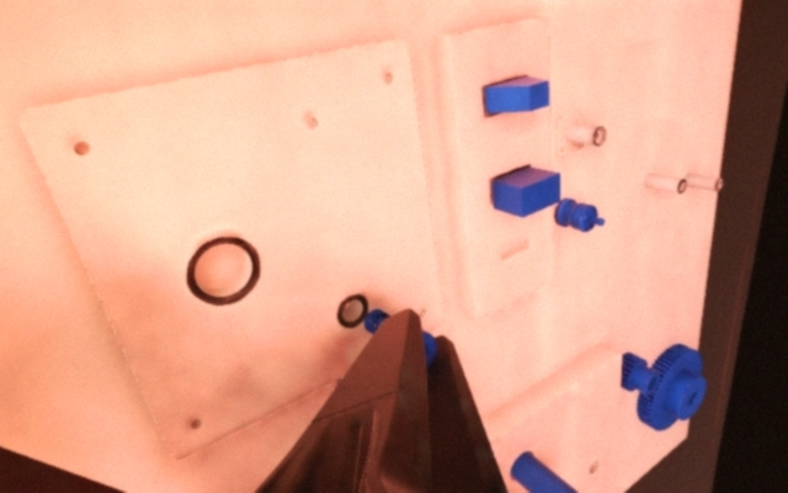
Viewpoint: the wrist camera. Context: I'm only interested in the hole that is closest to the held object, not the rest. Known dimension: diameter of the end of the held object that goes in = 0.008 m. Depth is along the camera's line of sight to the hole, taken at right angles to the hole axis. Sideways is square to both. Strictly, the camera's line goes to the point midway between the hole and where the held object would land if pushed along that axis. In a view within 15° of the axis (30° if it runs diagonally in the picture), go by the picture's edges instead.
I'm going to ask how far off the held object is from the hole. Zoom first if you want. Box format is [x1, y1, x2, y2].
[300, 260, 430, 390]
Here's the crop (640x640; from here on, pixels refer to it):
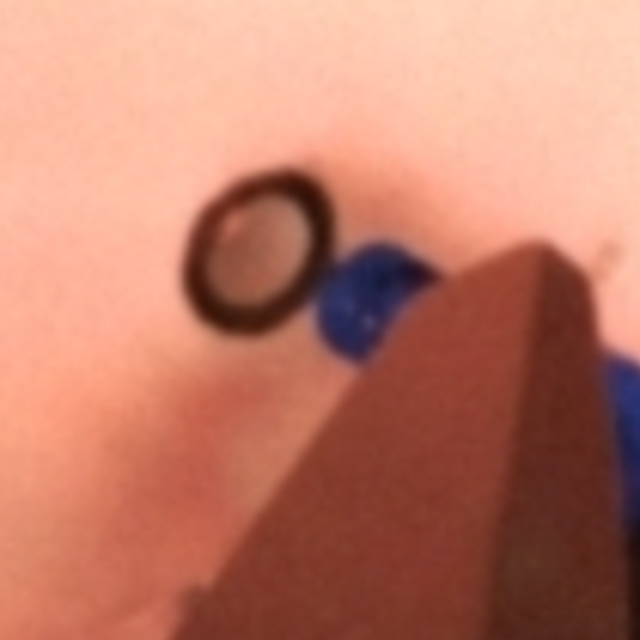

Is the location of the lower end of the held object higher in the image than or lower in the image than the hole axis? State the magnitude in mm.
2.2 mm higher

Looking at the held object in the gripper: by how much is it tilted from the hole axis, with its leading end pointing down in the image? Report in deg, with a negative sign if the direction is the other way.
1

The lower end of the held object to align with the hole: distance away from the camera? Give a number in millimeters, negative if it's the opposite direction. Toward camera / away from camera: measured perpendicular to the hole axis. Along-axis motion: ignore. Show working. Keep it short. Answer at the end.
Leading end at [368, 297], hole at [260, 253]
Gap along the axis ≈ 18.8 mm
Pushed straight in, it lands at [237, 194]
Its miss has a component of 55.3 px towards the camera
Scale that way ≈ 11.11 px/mm
Offset = 55.3 / 11.11 = 5.0 mm
So: 5.0
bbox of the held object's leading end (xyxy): [311, 239, 422, 356]
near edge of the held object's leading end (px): [327, 265]
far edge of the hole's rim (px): [298, 282]
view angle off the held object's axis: 34°
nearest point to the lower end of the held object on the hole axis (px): [391, 360]
